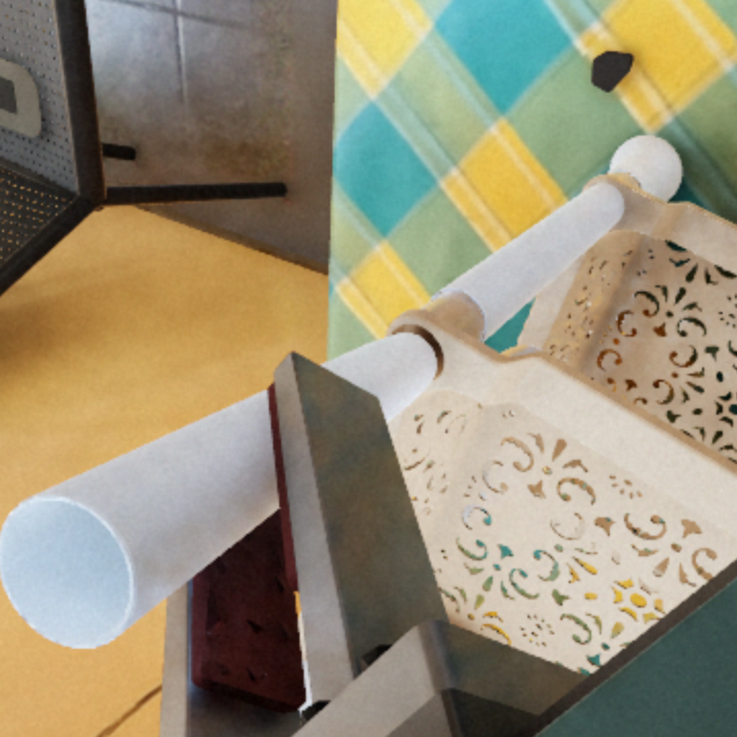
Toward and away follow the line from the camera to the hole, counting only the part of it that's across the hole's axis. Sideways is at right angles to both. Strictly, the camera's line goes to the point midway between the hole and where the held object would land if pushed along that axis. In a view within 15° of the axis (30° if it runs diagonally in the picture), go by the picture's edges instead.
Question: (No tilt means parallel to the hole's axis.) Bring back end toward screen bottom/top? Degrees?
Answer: Toward screen bottom, 2°

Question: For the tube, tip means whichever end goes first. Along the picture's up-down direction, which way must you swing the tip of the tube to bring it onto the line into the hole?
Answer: Upward

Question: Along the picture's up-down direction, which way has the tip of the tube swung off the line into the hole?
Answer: Downward

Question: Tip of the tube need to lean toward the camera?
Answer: Yes
